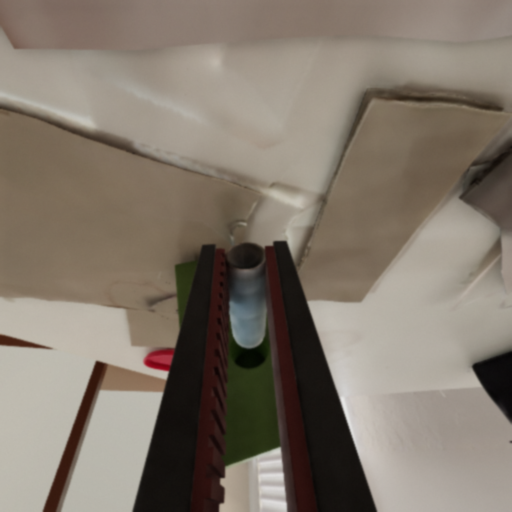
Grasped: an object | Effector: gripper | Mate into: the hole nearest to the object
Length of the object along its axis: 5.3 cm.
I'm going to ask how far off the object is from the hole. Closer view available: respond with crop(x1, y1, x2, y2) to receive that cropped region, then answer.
crop(160, 230, 360, 430)
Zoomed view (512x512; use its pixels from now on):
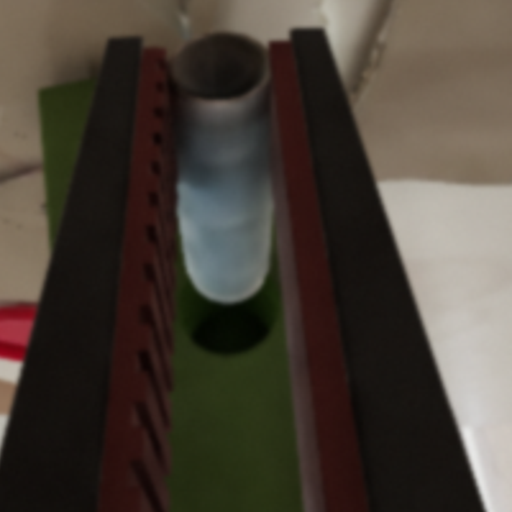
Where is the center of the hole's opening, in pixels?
[228, 303]
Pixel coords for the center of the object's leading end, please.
[228, 270]
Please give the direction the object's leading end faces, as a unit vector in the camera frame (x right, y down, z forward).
[0.00, 0.73, 0.68]
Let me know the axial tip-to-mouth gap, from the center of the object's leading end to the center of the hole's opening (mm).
21.6
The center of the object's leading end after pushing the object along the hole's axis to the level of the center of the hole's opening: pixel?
[230, 311]
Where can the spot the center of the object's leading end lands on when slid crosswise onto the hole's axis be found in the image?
[226, 261]
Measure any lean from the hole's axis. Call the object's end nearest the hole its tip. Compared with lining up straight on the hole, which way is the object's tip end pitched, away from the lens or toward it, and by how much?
Toward the lens, 6°
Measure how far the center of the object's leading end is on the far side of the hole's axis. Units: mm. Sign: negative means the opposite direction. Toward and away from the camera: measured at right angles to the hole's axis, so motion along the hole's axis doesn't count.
-1.7
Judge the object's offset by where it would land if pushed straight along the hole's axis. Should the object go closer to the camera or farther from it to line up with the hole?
Farther
